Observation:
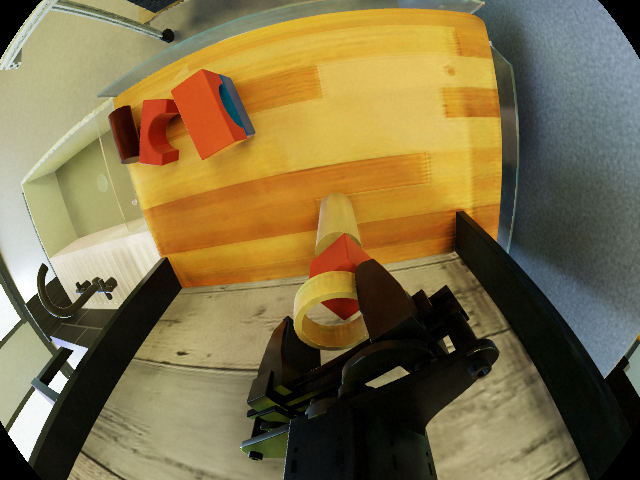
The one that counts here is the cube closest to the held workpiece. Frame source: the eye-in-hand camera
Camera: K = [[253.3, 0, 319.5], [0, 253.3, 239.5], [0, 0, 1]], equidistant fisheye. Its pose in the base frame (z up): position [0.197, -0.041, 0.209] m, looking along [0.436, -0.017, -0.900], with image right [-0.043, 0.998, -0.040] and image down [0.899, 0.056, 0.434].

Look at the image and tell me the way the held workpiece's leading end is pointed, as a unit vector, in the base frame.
[-0.04, -0.10, -0.99]
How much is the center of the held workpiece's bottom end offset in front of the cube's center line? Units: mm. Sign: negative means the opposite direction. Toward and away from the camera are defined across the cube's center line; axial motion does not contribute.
-1.8
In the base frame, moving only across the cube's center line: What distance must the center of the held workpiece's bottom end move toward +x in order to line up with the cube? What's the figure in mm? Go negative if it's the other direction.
-2.5
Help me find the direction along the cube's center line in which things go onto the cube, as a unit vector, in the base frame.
[0.00, 0.00, -1.00]
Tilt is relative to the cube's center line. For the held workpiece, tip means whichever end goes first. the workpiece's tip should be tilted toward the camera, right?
no
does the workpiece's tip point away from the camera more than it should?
no
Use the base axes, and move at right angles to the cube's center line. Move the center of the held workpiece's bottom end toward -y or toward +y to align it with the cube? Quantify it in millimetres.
+y, 5.7 mm
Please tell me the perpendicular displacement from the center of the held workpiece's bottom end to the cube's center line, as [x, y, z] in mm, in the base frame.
[-2.5, 5.7, 0.0]
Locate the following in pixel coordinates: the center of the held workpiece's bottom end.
(335, 303)
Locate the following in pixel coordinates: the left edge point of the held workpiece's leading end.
(294, 307)
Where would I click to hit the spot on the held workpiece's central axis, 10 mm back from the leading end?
(337, 317)
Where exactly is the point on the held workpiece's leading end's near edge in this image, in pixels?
(333, 270)
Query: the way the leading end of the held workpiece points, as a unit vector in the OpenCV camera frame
[-0.05, -0.47, 0.88]
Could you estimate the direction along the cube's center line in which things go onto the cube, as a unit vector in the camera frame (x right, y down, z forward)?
[0.04, -0.43, 0.90]
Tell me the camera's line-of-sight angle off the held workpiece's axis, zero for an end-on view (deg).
43 degrees
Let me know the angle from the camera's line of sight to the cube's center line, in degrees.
38 degrees
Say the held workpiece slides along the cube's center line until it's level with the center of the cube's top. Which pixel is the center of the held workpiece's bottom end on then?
(335, 296)
